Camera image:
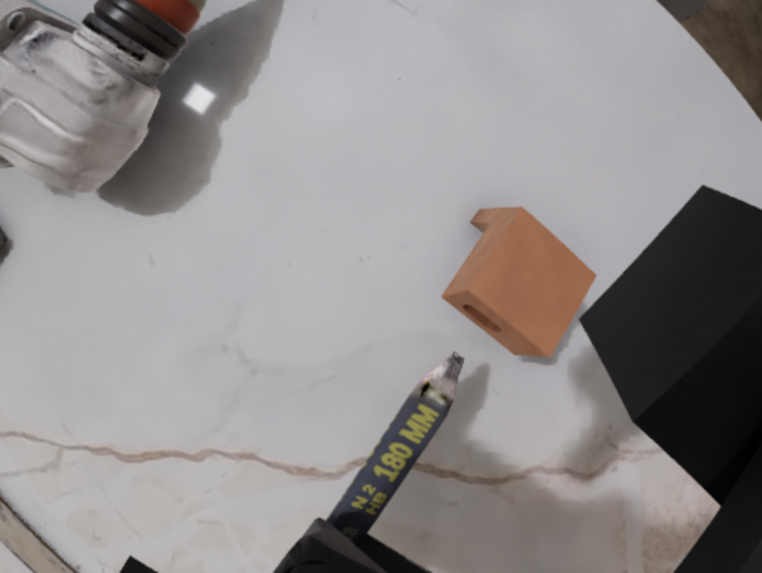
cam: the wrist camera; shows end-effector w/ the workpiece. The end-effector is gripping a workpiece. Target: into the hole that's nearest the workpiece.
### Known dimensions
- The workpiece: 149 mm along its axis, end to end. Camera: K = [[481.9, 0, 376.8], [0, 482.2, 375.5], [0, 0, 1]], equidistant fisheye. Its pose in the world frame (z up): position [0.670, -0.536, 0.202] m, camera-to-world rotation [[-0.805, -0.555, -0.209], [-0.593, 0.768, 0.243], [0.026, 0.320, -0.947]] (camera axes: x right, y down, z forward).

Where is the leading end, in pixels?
[459, 355]
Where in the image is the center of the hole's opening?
[481, 318]
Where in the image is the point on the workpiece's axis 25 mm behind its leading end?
[415, 422]
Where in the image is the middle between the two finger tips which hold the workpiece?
[332, 540]
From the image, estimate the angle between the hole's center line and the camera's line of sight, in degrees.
74
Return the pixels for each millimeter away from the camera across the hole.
0.9
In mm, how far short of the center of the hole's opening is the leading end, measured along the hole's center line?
14.0 mm
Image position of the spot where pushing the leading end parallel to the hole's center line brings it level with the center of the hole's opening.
[482, 319]
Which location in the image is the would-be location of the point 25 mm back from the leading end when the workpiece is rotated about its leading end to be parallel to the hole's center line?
[415, 421]
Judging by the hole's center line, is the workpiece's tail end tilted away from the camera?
yes
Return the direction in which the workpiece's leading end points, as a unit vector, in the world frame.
[0.02, -0.96, -0.27]
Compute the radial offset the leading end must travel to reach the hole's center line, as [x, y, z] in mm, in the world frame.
[0.3, 0.1, -0.2]
